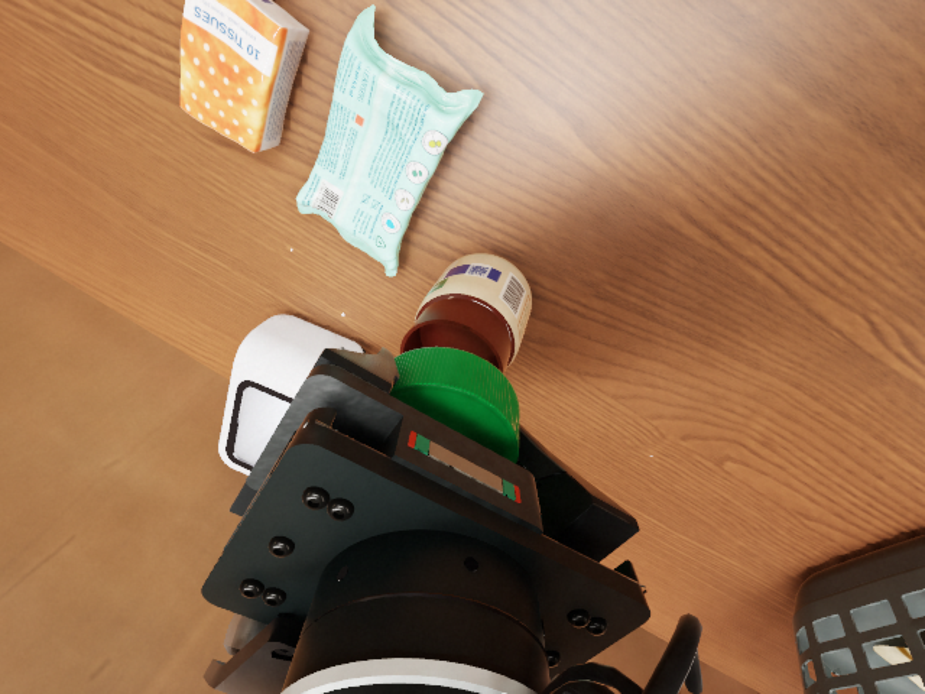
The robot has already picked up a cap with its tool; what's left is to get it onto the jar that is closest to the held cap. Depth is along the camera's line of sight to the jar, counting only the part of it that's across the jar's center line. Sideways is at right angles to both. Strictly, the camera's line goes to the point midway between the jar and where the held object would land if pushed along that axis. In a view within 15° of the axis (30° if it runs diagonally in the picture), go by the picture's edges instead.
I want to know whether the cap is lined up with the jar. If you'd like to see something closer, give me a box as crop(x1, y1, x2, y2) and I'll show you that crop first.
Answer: crop(320, 190, 610, 480)
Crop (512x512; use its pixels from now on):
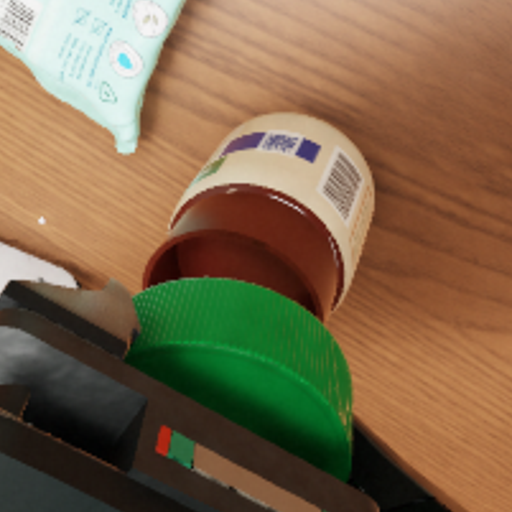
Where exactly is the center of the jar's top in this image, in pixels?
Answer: [230, 311]
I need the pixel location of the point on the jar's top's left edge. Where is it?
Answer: [144, 269]
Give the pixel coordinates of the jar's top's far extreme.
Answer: [202, 370]
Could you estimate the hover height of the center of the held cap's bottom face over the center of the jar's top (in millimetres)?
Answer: 40.1 mm
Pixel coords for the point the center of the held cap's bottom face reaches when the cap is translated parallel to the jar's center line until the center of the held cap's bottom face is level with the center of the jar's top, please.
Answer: [261, 295]
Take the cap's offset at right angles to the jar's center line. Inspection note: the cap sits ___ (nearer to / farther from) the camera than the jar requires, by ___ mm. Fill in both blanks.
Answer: Nearer to, 11.2 mm
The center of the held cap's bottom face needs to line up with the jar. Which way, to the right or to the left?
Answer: left
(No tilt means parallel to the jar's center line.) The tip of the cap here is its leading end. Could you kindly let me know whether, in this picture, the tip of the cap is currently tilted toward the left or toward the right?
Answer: The tip is tilted toward the left.
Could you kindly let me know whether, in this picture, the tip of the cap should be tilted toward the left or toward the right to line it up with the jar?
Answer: The tip should be tilted toward the right.
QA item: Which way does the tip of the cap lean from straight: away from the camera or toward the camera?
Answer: The tip leans 7.1° away from the camera.
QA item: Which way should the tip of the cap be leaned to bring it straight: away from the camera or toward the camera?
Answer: The tip should be leaned 7.1° toward the camera.
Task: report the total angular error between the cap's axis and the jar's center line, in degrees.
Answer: 11.3 deg
